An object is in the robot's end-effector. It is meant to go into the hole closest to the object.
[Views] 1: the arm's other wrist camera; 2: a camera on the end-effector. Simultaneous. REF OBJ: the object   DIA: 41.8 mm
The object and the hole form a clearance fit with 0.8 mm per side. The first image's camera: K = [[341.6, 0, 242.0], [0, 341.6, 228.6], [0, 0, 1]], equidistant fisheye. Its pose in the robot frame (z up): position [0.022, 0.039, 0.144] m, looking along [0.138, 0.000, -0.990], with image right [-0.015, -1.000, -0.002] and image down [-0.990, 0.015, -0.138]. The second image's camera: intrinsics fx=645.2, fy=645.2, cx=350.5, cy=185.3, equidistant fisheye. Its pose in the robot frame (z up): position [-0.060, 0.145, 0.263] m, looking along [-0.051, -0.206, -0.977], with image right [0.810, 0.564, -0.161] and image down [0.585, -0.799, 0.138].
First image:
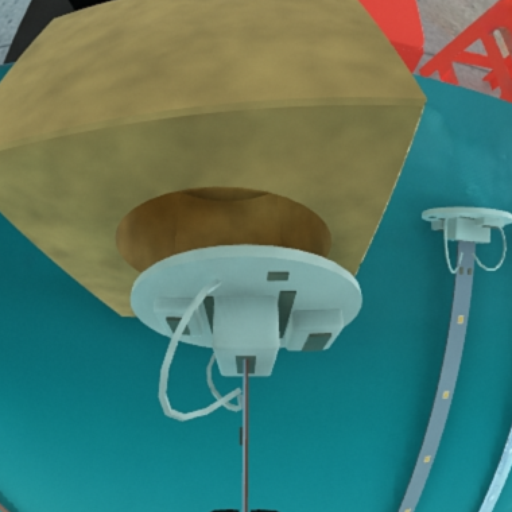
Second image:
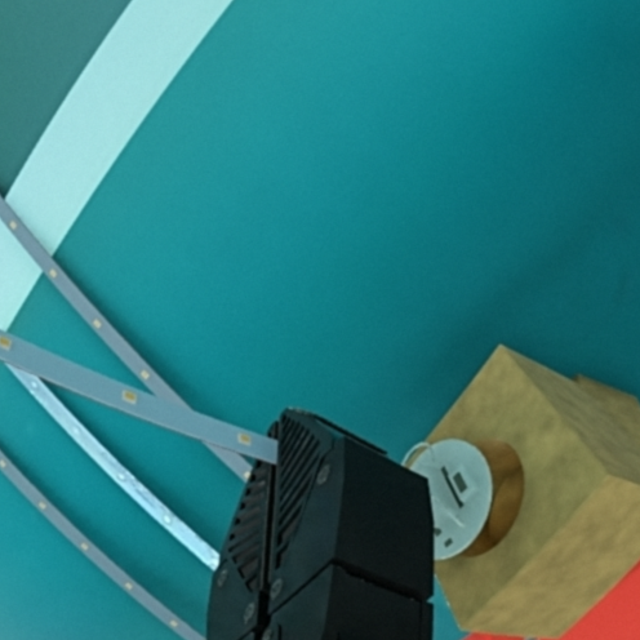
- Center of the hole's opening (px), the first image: (223, 254)
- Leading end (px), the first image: (246, 306)
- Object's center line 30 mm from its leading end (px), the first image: (245, 473)
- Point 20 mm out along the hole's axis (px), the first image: (222, 353)
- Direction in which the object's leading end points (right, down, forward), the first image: [0.01, -0.80, 0.60]
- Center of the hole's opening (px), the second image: (476, 497)
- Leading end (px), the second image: (445, 499)
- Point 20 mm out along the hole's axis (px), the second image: (433, 483)
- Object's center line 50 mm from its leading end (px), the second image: (325, 467)
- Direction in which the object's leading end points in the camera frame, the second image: [0.77, 0.46, 0.43]
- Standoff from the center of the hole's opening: 11.4 mm
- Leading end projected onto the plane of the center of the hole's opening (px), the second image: (469, 506)
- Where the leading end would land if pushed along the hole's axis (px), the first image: (245, 252)

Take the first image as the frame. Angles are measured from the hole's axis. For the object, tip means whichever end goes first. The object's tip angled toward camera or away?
away

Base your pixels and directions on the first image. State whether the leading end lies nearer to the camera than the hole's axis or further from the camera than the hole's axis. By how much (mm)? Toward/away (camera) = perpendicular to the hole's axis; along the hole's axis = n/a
Nearer, 0.8 mm

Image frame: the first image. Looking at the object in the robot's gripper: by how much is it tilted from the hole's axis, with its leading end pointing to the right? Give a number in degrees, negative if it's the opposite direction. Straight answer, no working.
1.3
